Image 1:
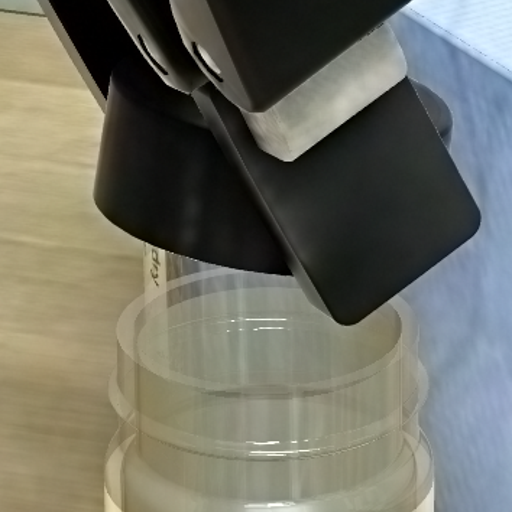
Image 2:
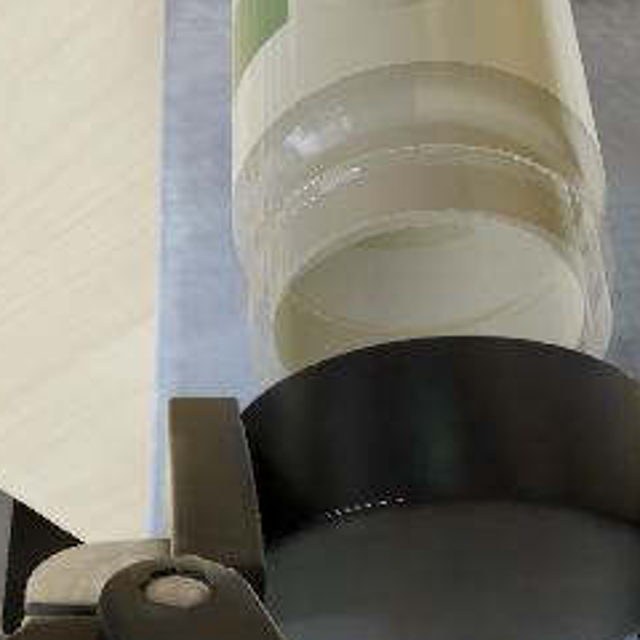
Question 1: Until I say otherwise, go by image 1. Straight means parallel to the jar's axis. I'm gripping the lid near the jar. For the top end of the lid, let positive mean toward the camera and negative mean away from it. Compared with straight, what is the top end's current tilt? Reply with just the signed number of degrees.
-5
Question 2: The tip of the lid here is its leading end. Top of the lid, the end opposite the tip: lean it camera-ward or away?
Camera-ward
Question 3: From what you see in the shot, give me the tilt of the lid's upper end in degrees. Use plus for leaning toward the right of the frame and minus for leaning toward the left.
8°
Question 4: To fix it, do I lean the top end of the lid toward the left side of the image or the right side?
Left side
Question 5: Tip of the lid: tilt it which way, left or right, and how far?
8° to the right
